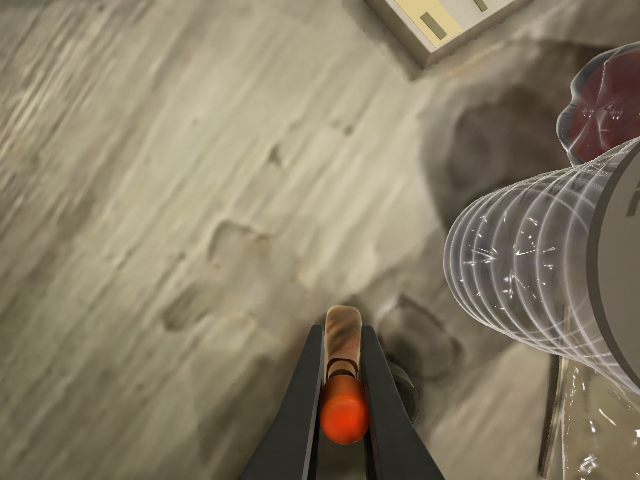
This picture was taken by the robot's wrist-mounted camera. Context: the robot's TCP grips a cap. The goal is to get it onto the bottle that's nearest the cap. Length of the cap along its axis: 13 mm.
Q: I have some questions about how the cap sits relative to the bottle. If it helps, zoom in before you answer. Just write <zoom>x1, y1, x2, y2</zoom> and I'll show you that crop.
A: <zoom>280, 340, 380, 440</zoom>
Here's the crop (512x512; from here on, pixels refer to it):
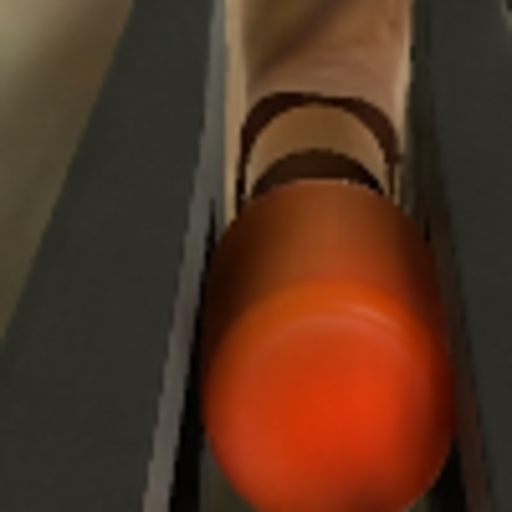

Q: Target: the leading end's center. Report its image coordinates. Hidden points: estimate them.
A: (322, 287)

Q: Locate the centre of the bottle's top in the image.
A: (317, 225)

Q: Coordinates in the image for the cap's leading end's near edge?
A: (320, 169)

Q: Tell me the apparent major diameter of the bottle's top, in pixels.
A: 154 px

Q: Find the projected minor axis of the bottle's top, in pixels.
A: 149 px

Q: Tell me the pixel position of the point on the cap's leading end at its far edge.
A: (324, 405)

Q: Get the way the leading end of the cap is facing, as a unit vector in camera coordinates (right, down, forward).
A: [0.04, -0.02, 1.00]

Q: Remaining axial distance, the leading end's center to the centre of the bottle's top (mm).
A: 16 mm

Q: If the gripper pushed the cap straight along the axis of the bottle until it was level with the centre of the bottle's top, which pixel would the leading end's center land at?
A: (320, 186)

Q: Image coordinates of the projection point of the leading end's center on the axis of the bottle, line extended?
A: (318, 333)

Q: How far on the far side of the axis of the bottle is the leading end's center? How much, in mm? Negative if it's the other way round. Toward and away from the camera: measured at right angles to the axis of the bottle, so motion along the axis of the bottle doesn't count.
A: -2

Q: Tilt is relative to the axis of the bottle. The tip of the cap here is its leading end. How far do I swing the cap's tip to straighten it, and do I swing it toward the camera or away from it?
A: 3°, away from the camera

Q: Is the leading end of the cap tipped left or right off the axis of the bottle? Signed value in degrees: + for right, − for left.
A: -1
